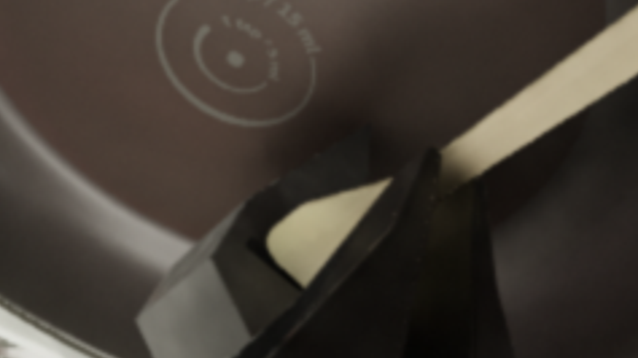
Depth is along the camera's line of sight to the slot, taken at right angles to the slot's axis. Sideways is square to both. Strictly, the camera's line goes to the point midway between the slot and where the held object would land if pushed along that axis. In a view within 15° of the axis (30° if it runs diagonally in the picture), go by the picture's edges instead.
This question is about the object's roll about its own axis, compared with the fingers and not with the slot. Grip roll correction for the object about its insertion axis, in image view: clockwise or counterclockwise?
counterclockwise
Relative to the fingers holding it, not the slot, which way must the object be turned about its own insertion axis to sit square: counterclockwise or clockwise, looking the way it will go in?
Counterclockwise
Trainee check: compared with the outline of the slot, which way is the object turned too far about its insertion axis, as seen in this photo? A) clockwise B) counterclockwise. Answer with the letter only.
A
